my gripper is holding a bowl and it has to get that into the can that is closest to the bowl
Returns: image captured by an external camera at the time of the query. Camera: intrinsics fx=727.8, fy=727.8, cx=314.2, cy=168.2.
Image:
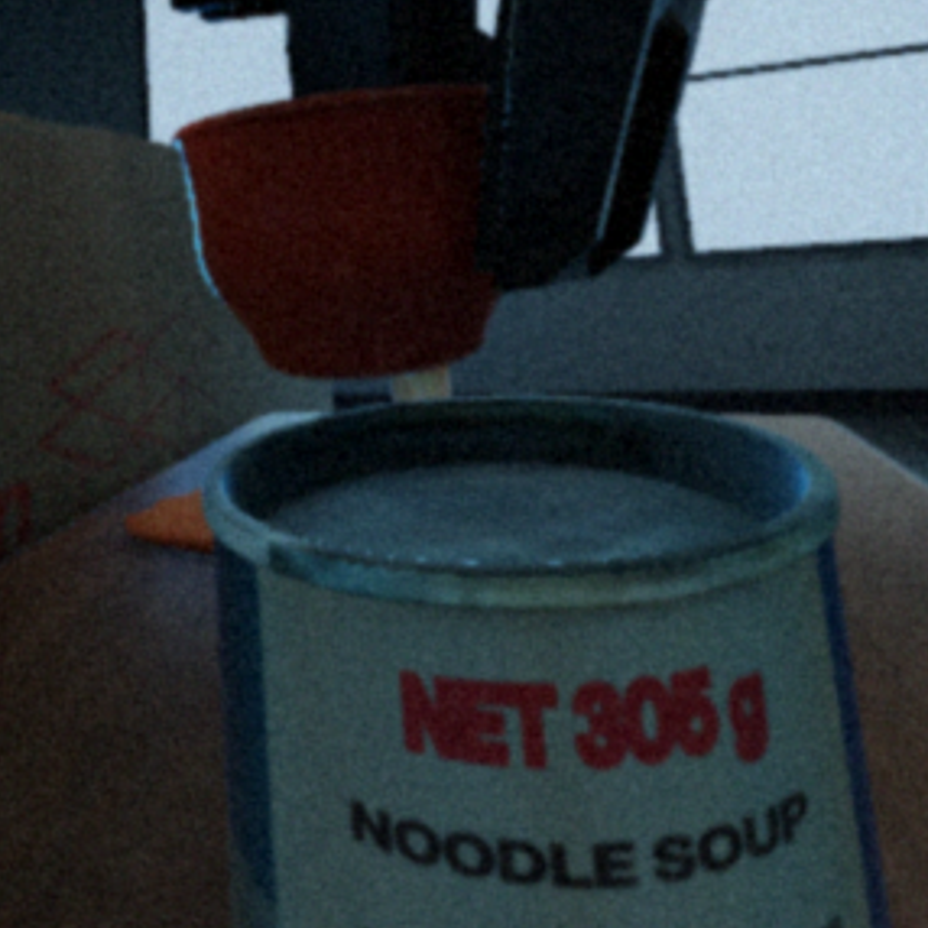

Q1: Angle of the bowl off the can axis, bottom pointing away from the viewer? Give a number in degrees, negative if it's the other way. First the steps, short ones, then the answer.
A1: If it were straight, the bowl would be seen about 82° from end-on
It's seen about 79° from end-on
Its rear end leans 82 - 79 = 3° toward the viewer, so its bottom points away from the viewer
Answer: +3

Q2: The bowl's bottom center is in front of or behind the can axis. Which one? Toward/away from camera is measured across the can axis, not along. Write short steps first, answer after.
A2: Bottom at (374, 359), can at (489, 450)
Gap along the axis ≈ 9.1 mm
Pushed straight in, it lands at (380, 430)
Its miss has a component of 23.8 px away from the viewer
Scale that way ≈ 2.09 px/mm
Offset = 23.8 / 2.09 = 11.4 mm
Answer: behind

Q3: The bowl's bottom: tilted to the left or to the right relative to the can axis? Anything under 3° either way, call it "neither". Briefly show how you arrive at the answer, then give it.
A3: Bottom at (374, 359)
30 mm back along its center line: (350, 134)
If it were straight, that would be at (356, 135)
The difference has a component of 5.4 px to the left
At about 7.36 px/mm, that's 5.4 / 7.36 = 0.7 mm
Its rear end leans asin(0.7 / 30) = 1° that way, so its bottom points to the right
Answer: neither

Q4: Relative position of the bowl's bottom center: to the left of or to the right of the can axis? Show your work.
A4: Bottom at (374, 359), can at (489, 450)
Gap along the axis ≈ 9.1 mm
Pushed straight in, it lands at (380, 430)
Its miss has a component of 106.6 px to the left
Scale that way ≈ 8.32 px/mm
Offset = 106.6 / 8.32 = 12.8 mm
Answer: left
